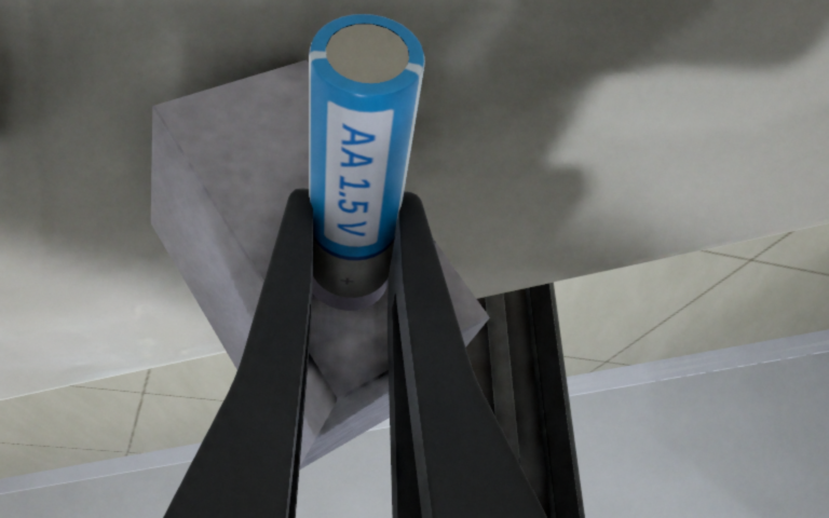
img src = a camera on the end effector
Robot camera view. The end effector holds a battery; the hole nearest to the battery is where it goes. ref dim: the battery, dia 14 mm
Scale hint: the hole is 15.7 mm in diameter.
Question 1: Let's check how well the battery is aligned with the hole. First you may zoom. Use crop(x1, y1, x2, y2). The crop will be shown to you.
crop(220, 60, 580, 420)
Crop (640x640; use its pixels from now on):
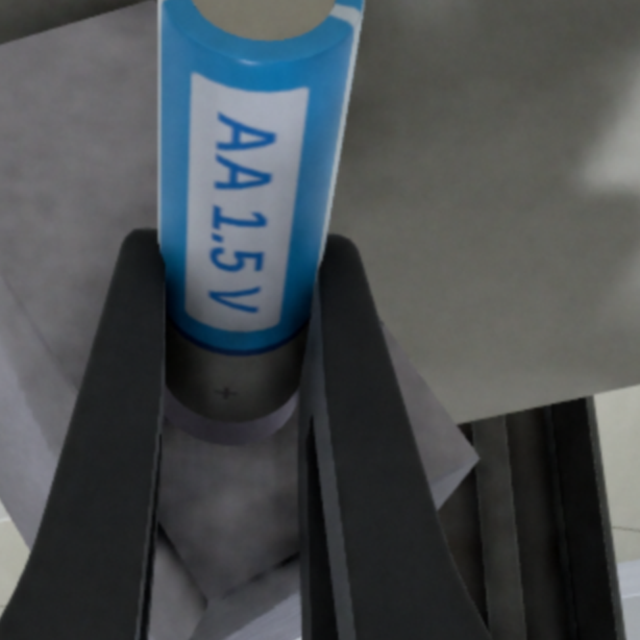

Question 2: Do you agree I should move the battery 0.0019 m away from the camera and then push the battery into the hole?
No. Swing the battery's tail end 10° right, pivoting on its leading end. Then make that move, and push it straight in.

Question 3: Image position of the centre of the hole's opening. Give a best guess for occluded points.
[223, 375]

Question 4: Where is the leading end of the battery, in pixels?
[231, 368]

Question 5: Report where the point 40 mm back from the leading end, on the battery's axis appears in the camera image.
[254, 86]

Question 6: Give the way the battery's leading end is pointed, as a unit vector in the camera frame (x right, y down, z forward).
[-0.11, 0.53, 0.84]

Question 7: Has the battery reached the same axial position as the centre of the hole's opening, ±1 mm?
no

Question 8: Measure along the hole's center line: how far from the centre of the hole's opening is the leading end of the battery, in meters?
0.0049 m

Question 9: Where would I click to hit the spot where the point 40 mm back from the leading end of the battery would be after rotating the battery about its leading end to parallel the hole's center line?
[345, 108]

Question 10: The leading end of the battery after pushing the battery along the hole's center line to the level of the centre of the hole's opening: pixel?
[221, 392]
